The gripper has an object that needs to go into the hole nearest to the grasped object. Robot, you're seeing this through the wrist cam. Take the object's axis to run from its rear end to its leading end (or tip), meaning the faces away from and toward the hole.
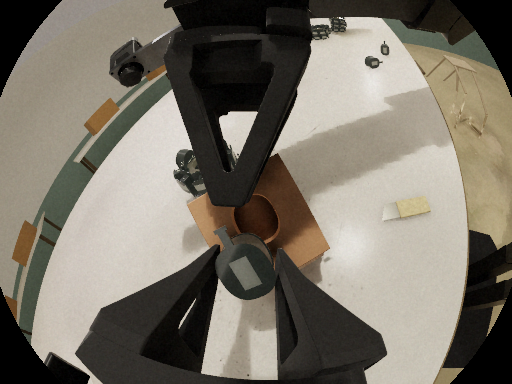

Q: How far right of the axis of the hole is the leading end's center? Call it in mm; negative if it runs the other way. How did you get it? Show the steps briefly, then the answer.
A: Leading end at [248, 258], hole at [255, 220]
Gap along the axis ≈ 9.9 mm
Pushed straight in, it lands at [249, 254]
Its miss has a component of 6.6 px left
Scale that way ≈ 1.53 px/mm
Offset = 6.6 / 1.53 = 4.3 mm
=> -4.3
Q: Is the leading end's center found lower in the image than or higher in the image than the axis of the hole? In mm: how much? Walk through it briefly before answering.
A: Leading end at [248, 258], hole at [255, 220]
Gap along the axis ≈ 9.9 mm
Pushed straight in, it lands at [249, 254]
Its miss has a component of 34.3 px down in the image
Scale that way ≈ 1.49 px/mm
Offset = 34.3 / 1.49 = 23.0 mm
=> lower, 23.0 mm
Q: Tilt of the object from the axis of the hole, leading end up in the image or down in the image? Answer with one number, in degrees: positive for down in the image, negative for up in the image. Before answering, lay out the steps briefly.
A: Leading end at [248, 258]
20 mm back along its center line: [245, 273]
If it were straight, that would be at [245, 269]
The difference has a component of 4.4 px down in the image
At about 1.79 px/mm, that's 4.4 / 1.79 = 2.5 mm
Its rear end leans asin(2.5 / 20) = 7° that way, so its leading end points up in the image
=> -7
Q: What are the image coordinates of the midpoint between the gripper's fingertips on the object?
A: [248, 254]
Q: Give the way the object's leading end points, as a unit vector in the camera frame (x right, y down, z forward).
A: [0.03, -0.06, 1.00]
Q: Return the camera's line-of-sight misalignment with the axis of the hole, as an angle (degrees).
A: 5°
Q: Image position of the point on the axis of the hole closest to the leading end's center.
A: [255, 221]
